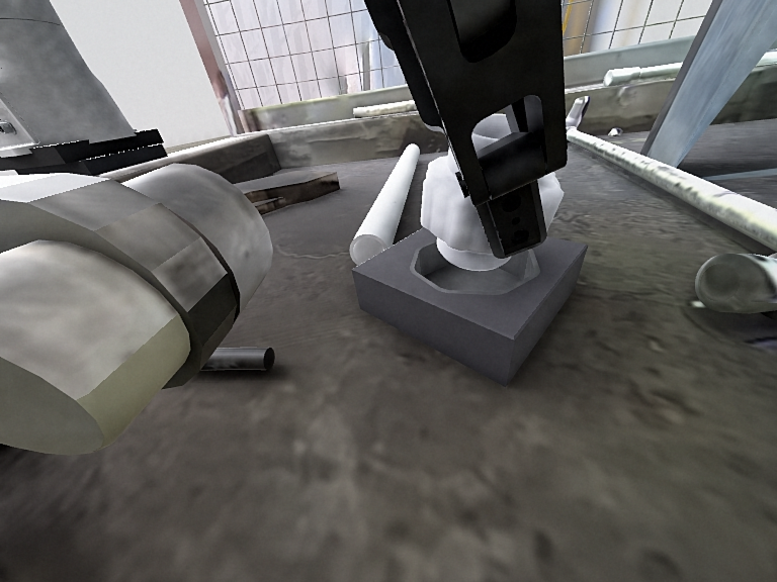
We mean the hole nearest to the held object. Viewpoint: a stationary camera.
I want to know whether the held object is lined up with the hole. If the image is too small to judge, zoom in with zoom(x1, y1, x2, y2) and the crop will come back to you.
zoom(330, 40, 620, 330)
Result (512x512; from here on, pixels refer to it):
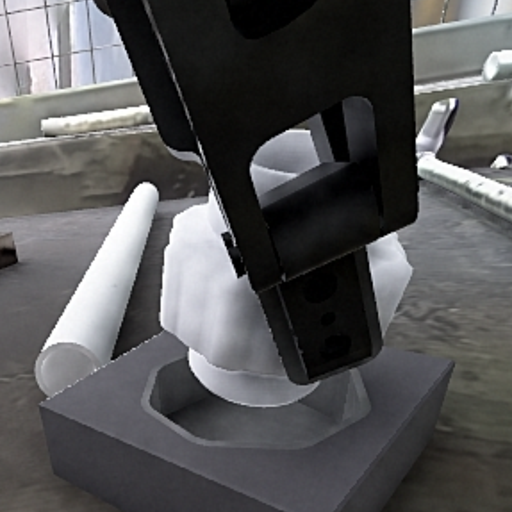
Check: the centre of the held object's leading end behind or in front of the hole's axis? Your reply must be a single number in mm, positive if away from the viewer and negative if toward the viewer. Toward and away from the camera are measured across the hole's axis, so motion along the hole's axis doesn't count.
+1.7
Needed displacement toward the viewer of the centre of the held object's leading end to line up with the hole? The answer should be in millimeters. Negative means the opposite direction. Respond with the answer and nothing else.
+1.7
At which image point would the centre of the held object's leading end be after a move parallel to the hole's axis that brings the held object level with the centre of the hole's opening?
(251, 383)
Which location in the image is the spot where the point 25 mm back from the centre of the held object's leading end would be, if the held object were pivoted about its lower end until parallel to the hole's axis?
(256, 294)
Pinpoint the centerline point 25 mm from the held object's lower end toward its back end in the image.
(268, 300)
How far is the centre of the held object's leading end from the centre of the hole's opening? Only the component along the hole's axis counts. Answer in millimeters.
6.0 mm
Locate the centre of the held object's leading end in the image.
(252, 368)
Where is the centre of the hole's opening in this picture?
(249, 386)
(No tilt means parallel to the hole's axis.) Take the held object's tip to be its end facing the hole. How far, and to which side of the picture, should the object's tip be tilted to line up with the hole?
8° to the right
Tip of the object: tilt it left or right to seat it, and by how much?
Right by 8°
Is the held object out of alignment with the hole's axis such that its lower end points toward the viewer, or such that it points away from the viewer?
away
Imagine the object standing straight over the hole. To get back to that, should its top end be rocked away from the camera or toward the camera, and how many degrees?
Away from the camera, 9 degrees.
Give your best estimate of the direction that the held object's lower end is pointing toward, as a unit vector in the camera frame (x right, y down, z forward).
[0.01, 0.70, 0.72]
